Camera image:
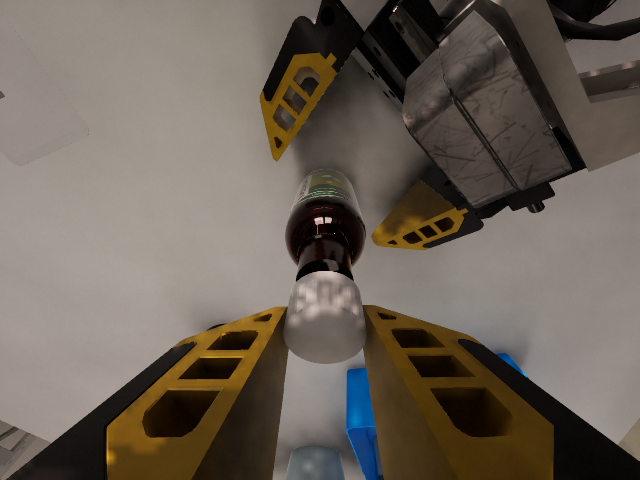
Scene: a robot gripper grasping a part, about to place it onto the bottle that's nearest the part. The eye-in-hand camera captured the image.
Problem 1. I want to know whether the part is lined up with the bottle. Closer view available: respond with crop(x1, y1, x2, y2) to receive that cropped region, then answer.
crop(270, 230, 400, 360)
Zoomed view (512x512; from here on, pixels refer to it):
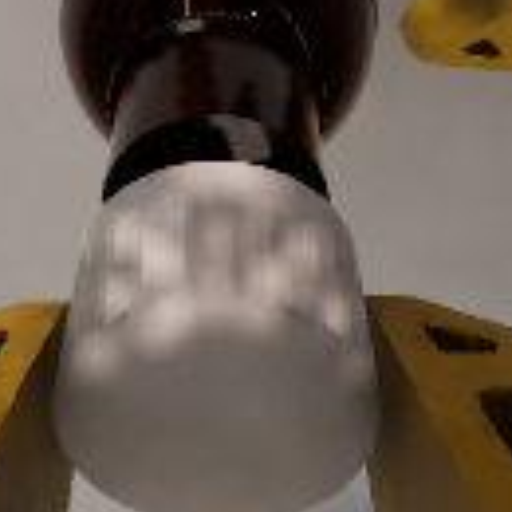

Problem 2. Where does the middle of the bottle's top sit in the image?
[215, 207]

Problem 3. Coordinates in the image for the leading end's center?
[217, 272]

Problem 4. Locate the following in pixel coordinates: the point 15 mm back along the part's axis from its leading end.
[216, 388]

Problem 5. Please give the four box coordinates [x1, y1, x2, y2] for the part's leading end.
[79, 159, 357, 369]

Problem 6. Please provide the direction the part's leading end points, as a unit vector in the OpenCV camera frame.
[0.03, -0.48, 0.88]

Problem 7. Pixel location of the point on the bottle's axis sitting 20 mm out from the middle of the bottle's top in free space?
[213, 352]

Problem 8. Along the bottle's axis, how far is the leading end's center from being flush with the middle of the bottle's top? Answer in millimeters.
7.2 mm

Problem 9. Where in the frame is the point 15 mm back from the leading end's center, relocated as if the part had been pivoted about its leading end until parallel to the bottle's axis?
[216, 391]

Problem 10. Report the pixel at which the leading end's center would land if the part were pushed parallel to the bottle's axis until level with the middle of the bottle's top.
[218, 226]

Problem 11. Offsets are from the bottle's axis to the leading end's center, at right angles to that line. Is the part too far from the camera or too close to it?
Too far from the camera, by 2.7 mm.

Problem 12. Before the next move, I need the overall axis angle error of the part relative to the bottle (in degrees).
2 degrees
